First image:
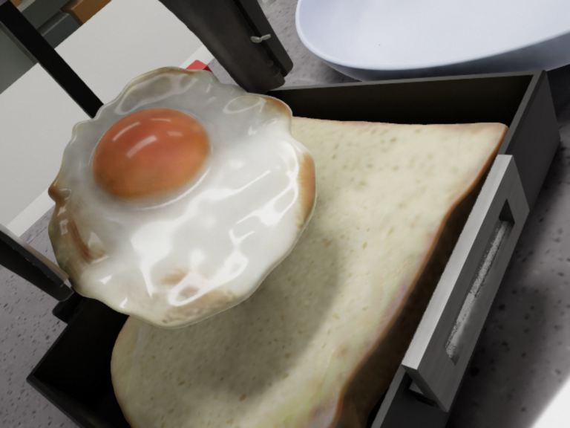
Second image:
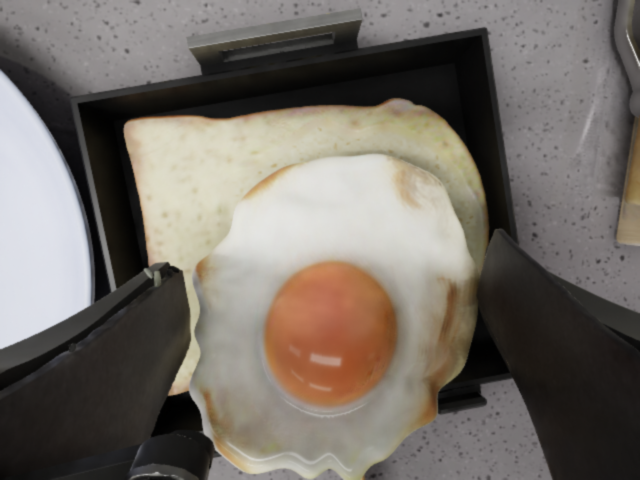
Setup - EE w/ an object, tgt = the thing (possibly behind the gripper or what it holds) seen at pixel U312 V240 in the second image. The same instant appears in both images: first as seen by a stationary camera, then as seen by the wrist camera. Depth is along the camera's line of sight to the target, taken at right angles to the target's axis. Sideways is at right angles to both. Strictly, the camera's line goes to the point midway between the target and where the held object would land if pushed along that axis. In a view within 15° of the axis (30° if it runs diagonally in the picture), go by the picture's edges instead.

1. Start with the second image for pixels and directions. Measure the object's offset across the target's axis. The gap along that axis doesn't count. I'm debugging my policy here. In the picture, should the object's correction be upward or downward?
Upward
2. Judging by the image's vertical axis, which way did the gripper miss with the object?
Down
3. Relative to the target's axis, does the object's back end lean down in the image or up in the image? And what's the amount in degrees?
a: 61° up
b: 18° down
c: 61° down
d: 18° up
d
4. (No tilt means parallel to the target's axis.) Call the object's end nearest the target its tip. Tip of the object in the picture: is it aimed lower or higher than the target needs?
lower
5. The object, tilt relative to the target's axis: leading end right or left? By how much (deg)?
Right, 8°
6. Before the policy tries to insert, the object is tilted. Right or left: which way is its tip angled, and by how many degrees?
Right, 8 degrees
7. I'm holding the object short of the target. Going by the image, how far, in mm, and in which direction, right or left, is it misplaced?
6.4 mm, right
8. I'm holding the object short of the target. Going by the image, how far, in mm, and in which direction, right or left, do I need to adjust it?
6.4 mm, left
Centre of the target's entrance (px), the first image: [263, 236]
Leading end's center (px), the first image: [174, 184]
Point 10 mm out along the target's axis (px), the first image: [248, 218]
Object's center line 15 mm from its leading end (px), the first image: [158, 151]
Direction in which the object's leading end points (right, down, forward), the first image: [0.17, 0.61, 0.77]
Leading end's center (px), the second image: [334, 303]
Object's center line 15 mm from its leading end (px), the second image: [330, 297]
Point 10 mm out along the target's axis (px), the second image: [313, 242]
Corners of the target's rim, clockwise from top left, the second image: [76, 102], [482, 33], [532, 369], [147, 442]
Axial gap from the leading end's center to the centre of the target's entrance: 28.2 mm
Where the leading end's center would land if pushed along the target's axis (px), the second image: [329, 288]
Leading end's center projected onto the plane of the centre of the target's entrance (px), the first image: [222, 235]
